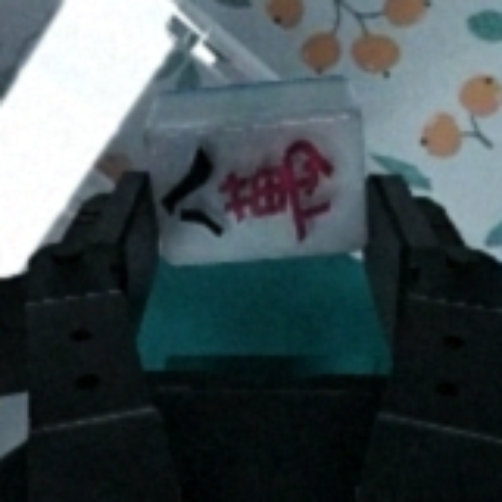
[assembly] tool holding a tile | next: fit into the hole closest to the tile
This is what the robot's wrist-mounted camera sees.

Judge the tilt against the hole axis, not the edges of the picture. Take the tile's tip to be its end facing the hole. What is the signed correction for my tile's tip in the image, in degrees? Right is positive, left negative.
-7°
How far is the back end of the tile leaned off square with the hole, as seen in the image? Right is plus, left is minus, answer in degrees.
-7°
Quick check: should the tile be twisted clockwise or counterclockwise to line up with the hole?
counterclockwise
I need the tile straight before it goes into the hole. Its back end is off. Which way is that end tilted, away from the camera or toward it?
Toward the camera.
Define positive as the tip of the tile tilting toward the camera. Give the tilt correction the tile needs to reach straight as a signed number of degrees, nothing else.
5
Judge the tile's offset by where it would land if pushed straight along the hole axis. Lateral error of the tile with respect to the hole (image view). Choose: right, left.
Left
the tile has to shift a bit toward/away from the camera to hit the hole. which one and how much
toward, 20.9 mm
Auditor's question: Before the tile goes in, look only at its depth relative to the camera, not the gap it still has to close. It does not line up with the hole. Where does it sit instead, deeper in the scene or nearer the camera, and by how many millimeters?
Deeper in the scene, 20.9 mm
